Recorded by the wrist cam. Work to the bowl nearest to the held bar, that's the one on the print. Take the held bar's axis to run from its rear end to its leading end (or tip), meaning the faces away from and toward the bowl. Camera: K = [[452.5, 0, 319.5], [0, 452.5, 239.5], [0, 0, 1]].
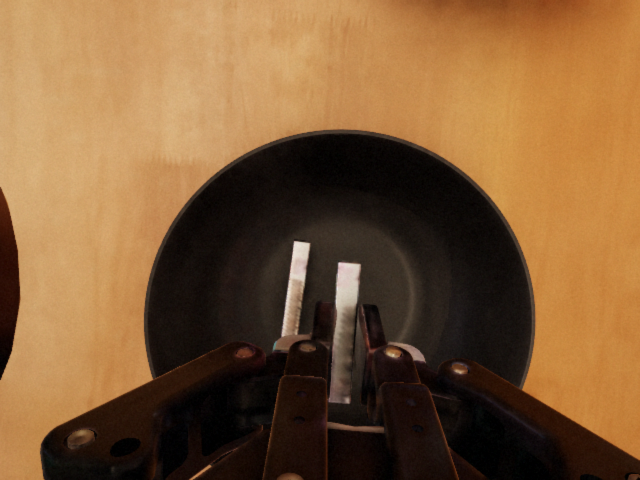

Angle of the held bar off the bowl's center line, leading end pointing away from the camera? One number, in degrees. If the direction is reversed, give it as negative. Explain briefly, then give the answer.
If it were straight, the held bar would be seen about 16° from end-on
It's seen about 12° from end-on
Its rear end leans 16 - 12 = 4° toward the camera, so its leading end points away from the camera
Final answer: 4

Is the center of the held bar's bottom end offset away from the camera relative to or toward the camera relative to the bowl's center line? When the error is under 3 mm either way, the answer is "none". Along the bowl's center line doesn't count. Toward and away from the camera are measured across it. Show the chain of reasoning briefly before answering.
Leading end at (343, 326), bowl at (341, 328)
Gap along the axis ≈ 2.5 mm
Pushed straight in, it lands at (342, 325)
Its miss has a component of 2.7 px toward the camera
Scale that way ≈ 2.25 px/mm
Offset = 2.7 / 2.25 = 1.2 mm
Final answer: none

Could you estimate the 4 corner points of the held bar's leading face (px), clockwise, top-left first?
(337, 259), (359, 261), (349, 393), (327, 391)

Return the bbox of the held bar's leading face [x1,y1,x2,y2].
[327, 259, 359, 393]

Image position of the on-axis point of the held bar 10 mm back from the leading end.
(344, 331)

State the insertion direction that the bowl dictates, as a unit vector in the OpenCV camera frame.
[-0.02, -0.09, 1.00]

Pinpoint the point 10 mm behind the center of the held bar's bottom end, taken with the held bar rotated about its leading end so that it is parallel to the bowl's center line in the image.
(345, 333)
